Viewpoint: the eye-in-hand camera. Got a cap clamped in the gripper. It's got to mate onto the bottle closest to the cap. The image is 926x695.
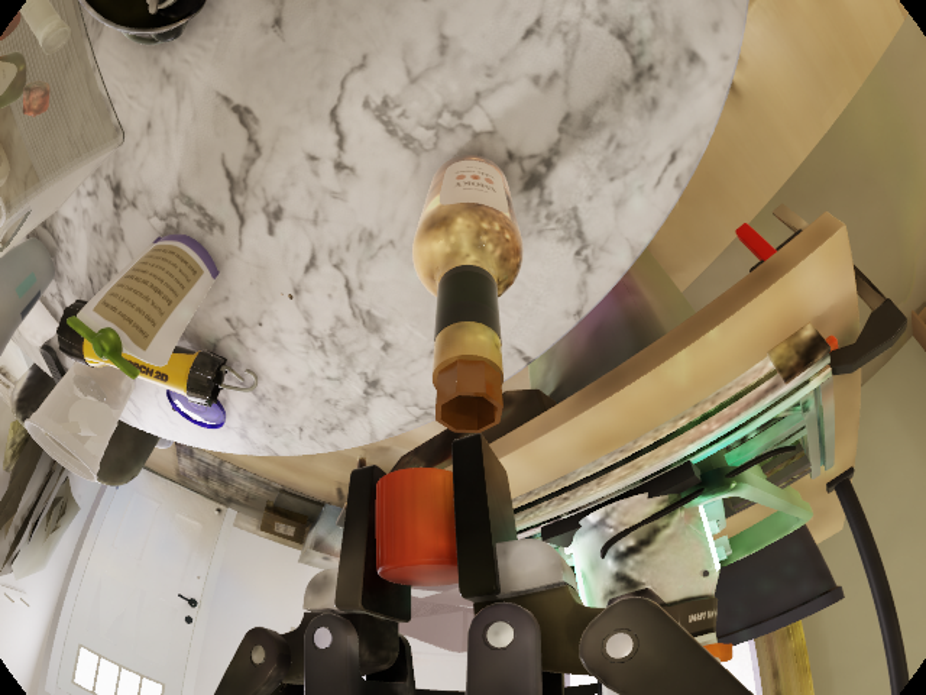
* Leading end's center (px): (425, 490)
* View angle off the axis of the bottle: 52°
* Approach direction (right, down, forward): [0.01, -0.67, 0.74]
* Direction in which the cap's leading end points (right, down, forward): [-0.05, -0.67, 0.74]
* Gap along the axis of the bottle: 22 mm
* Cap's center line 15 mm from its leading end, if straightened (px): (421, 548)
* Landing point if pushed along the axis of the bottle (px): (430, 419)
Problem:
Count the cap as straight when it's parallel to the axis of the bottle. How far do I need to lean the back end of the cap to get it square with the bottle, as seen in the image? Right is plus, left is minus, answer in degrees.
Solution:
-3°
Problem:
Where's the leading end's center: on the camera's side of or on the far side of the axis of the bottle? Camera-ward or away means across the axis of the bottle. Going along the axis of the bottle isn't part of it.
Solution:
Far side
